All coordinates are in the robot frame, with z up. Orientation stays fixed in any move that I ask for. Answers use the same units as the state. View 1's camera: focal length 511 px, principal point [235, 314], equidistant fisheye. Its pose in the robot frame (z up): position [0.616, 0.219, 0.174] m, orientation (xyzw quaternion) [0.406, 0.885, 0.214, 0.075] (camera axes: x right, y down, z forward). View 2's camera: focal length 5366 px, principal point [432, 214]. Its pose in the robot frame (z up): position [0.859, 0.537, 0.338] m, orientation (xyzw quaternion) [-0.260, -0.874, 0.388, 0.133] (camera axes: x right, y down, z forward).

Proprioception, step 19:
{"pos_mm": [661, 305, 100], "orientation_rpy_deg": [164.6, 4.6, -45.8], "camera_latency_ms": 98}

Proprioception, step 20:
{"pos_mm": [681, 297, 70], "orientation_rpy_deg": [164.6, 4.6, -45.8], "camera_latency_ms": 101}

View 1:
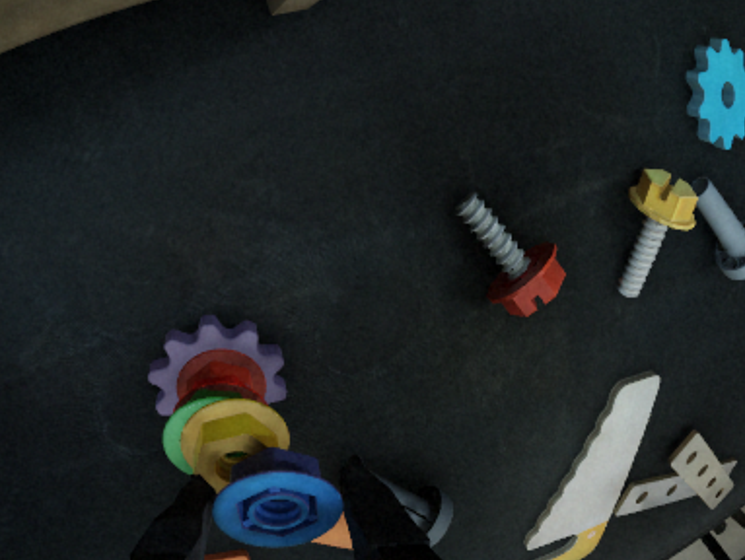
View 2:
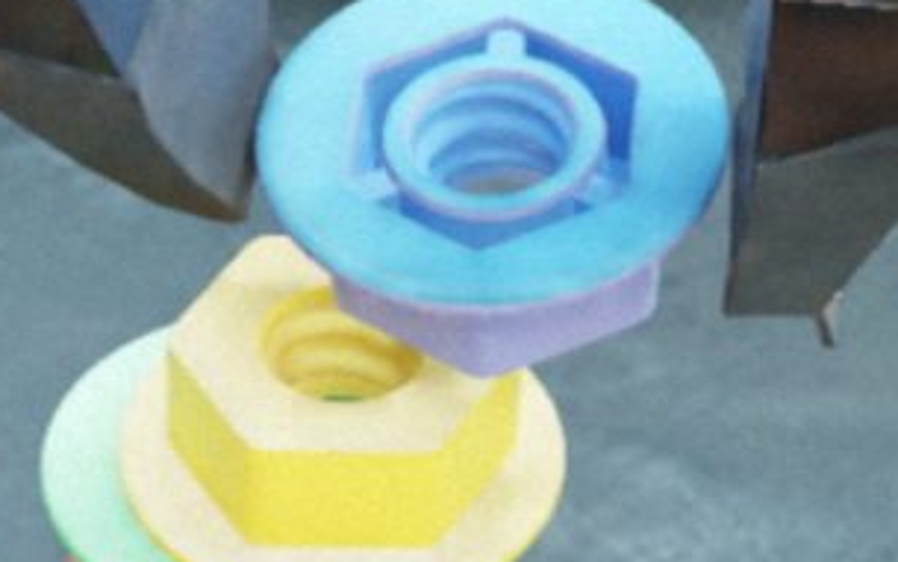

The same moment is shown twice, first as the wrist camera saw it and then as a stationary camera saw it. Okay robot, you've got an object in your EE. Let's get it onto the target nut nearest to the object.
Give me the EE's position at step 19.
[661, 305, 100]
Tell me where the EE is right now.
[681, 297, 70]
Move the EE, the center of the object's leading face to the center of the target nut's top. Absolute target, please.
[691, 291, 61]
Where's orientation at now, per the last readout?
[164.6, 4.6, -45.8]
